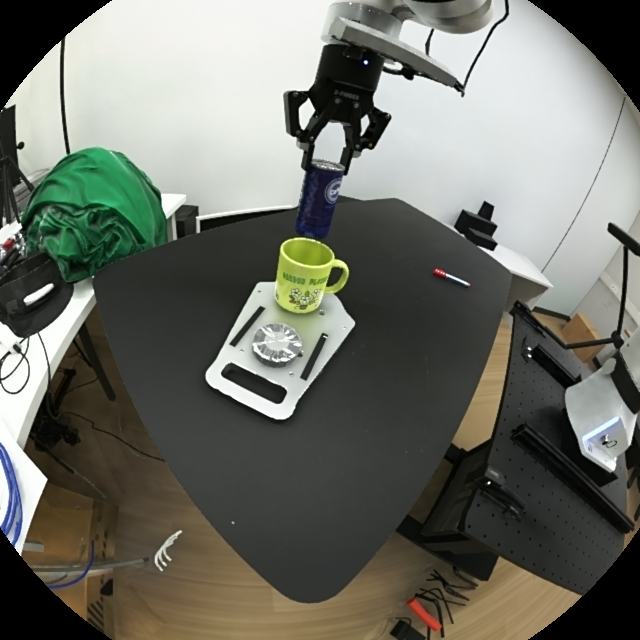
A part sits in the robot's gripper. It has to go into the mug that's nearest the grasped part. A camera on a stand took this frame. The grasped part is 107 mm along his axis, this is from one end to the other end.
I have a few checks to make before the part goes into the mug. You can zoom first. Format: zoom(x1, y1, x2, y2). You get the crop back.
zoom(210, 160, 360, 310)
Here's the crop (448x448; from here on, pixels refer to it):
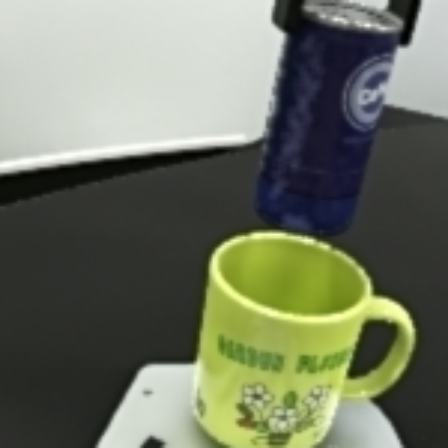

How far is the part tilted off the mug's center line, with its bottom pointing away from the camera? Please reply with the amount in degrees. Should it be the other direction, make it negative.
1

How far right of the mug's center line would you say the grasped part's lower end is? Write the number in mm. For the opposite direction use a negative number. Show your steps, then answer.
Bottom at [303, 213], mug at [292, 272]
Gap along the axis ≈ 33.4 mm
Pushed straight in, it lands at [290, 268]
Its miss has a component of 3.2 px left
Scale that way ≈ 1.91 px/mm
Offset = 3.2 / 1.91 = 1.7 mm
Answer: -1.7

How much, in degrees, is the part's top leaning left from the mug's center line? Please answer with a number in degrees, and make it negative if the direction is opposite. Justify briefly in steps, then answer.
Bottom at [303, 213]
50 mm back along its center line: [322, 122]
If it were straight, that would be at [324, 122]
The difference has a component of 2.1 px left
At about 2.13 px/mm, that's 2.1 / 2.13 = 1.0 mm
Its top leans asin(1.0 / 50) = 1° that way, so its bottom points right
Answer: 1

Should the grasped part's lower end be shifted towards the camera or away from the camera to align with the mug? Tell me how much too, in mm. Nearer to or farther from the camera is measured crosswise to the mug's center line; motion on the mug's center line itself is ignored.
Hard to tell from this view: probably between 12.0 mm towards and 2.0 mm away. I'd look again from closer, or from another side.
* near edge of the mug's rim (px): [283, 312]
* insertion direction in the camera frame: [-0.22, 0.69, 0.69]
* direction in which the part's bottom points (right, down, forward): [-0.20, 0.68, 0.70]
